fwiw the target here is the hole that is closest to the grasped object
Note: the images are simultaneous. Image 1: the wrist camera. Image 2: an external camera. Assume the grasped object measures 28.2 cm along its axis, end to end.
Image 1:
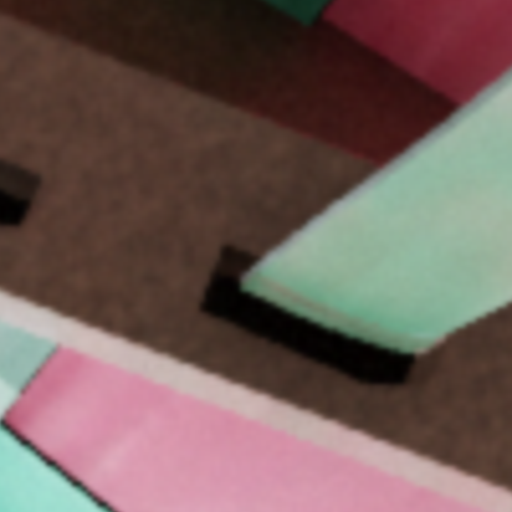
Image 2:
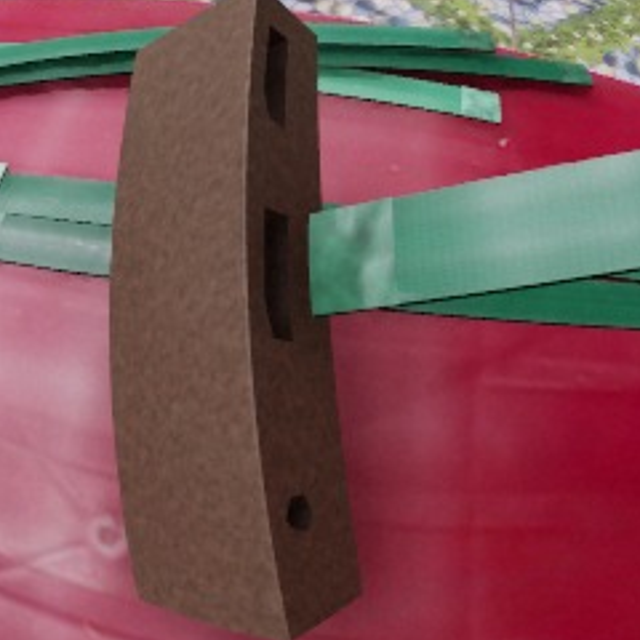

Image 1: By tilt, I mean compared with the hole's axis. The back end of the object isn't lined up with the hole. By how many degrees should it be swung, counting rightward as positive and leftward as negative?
-3°
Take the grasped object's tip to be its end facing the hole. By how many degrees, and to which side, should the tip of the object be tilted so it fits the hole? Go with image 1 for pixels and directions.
3° to the right
